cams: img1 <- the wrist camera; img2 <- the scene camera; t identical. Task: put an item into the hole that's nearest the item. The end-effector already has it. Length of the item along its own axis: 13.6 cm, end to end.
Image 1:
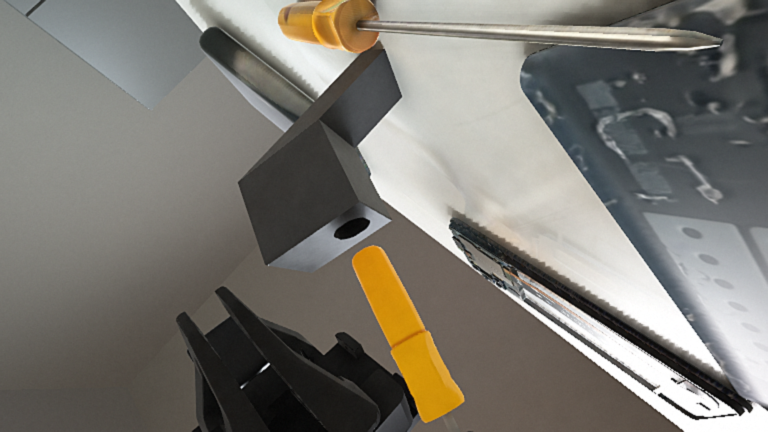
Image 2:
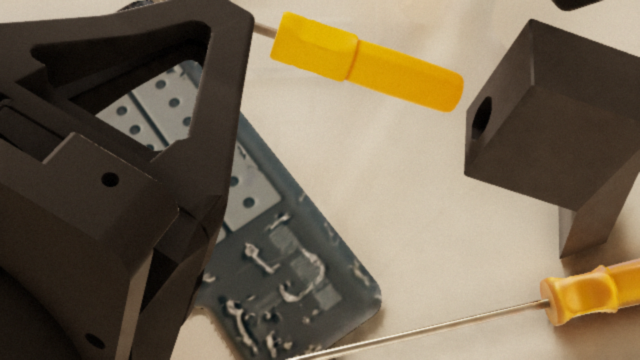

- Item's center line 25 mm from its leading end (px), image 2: [370, 66]
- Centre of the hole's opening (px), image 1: [352, 228]
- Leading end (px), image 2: [458, 95]
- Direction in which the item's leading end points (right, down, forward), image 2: [0.95, 0.30, 0.12]
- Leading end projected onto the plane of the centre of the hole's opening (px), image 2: [483, 103]
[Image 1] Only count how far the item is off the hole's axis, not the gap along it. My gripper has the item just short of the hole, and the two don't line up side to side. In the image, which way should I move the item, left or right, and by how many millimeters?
Left, 0.6 mm
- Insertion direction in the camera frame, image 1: [-0.42, -0.81, 0.41]
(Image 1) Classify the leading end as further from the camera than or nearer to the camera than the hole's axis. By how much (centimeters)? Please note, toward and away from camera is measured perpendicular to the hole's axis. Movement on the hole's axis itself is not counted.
0.47 cm further
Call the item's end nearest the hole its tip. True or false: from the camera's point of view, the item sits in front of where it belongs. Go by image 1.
False
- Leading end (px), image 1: [365, 252]
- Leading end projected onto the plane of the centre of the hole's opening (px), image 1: [356, 233]
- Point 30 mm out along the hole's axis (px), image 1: [391, 314]
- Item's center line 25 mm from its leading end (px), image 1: [400, 322]
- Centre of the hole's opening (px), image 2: [481, 118]
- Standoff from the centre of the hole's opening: 0.74 cm
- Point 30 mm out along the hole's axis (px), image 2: [376, 83]
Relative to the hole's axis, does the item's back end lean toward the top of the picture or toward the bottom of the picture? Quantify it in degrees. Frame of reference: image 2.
0.3° down
